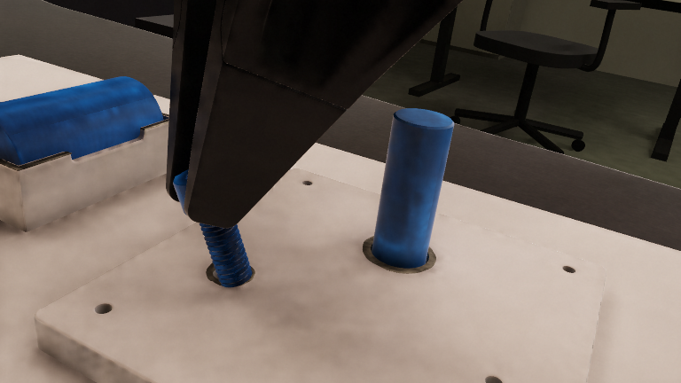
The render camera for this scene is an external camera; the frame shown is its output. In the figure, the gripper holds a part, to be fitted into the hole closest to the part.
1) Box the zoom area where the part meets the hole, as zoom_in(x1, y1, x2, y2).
zoom_in(170, 210, 340, 380)
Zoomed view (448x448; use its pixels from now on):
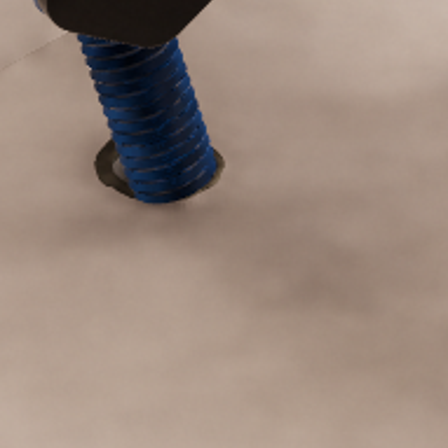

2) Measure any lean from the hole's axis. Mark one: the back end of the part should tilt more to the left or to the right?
right

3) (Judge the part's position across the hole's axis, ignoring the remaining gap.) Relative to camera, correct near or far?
Far

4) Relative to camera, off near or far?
Near

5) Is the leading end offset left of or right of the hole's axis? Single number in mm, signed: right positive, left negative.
1.5

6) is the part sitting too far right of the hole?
yes

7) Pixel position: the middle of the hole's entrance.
(159, 163)

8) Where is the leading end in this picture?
(174, 178)

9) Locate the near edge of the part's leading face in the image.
(172, 202)

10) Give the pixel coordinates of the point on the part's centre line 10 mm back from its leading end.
(142, 85)

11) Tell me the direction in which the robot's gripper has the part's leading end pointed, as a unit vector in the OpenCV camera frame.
[0.21, 0.89, 0.40]

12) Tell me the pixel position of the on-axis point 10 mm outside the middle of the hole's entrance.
(162, 75)

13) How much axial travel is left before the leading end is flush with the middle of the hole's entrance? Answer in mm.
4.1 mm

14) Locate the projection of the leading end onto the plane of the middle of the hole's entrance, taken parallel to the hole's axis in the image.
(173, 214)

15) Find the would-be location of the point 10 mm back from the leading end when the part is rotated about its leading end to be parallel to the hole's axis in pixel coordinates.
(178, 84)

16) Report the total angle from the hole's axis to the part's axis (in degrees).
19°
